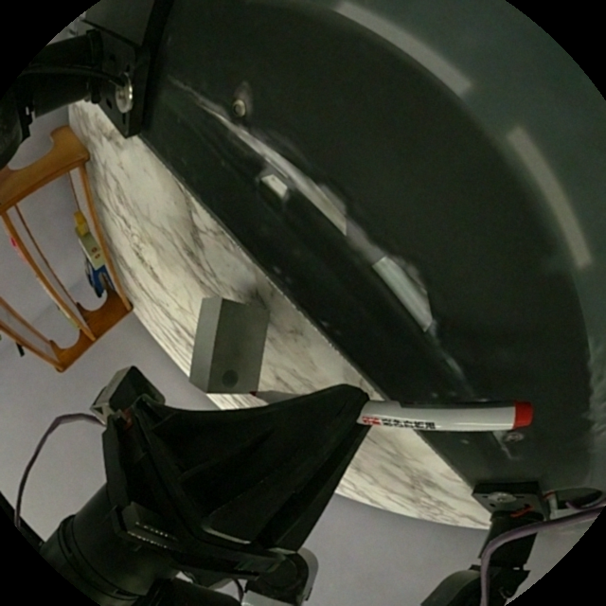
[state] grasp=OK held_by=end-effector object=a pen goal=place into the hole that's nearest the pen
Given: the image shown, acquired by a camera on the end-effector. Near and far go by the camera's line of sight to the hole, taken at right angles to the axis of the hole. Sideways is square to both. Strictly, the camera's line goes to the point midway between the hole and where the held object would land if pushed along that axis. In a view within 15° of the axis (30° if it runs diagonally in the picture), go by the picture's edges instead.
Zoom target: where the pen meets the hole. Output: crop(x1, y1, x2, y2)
crop(220, 330, 330, 440)
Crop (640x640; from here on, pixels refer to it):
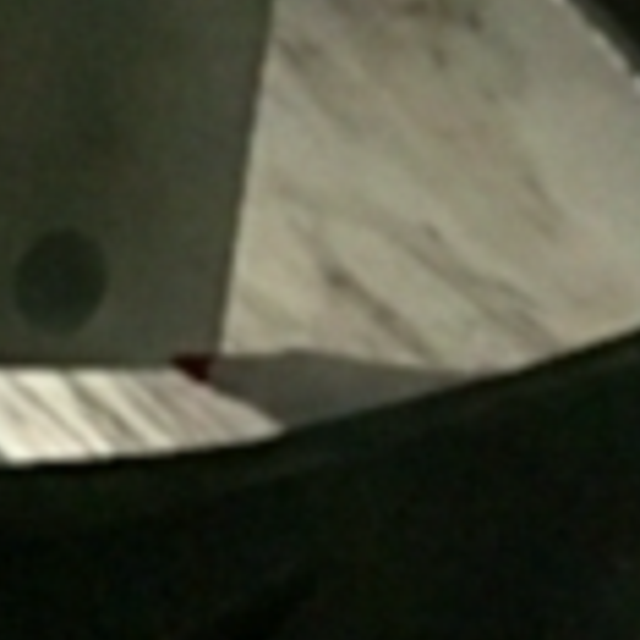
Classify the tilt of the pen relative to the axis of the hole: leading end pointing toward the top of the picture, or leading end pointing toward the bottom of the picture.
Down
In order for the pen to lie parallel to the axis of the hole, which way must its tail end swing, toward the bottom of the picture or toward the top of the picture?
Down
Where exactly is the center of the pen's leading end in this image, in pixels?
[173, 362]
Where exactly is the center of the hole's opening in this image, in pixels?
[62, 282]
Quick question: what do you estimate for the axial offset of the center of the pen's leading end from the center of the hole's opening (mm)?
22.9
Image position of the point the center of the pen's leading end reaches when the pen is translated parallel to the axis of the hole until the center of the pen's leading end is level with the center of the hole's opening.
[55, 305]
